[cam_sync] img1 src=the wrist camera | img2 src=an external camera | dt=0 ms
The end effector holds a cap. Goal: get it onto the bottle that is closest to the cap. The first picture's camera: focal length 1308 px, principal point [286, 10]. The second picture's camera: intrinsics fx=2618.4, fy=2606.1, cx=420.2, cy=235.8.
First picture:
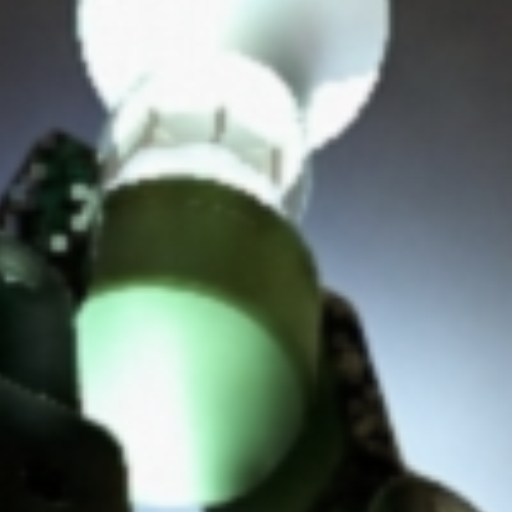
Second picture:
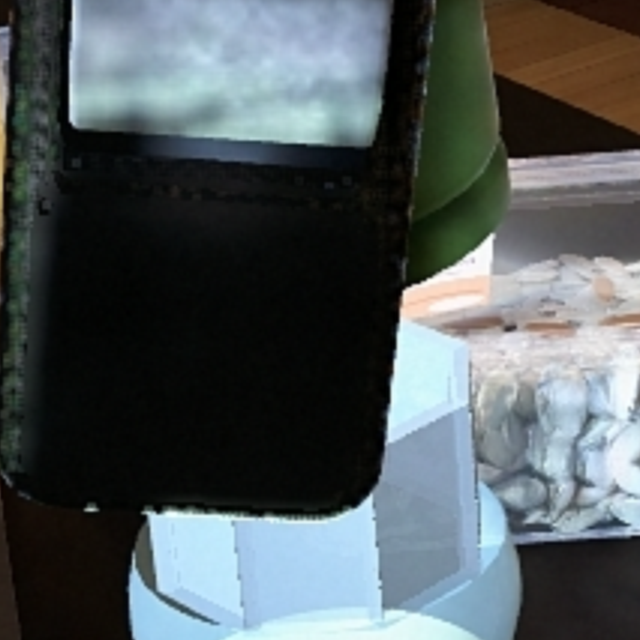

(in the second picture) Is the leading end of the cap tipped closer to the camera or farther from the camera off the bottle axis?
Farther

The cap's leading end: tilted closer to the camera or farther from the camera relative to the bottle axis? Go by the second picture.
Farther
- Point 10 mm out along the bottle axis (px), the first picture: [180, 283]
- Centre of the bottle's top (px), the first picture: [190, 234]
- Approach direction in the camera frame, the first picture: [0.03, -0.33, 0.94]
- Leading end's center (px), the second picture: [291, 223]

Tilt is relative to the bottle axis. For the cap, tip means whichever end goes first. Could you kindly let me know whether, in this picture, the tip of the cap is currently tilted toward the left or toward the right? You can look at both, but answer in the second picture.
The tip is tilted toward the right.

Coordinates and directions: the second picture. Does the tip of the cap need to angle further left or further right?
Further left
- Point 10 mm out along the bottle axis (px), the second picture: [291, 238]
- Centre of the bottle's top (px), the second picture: [305, 381]
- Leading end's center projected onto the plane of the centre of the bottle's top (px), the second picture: [307, 384]
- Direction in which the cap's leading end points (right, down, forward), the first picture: [0.05, -0.42, 0.91]
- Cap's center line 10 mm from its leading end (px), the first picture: [171, 356]
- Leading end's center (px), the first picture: [184, 291]
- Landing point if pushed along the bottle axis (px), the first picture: [195, 235]

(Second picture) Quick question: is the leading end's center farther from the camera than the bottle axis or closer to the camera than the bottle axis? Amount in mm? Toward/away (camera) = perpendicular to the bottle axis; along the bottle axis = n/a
1 mm closer
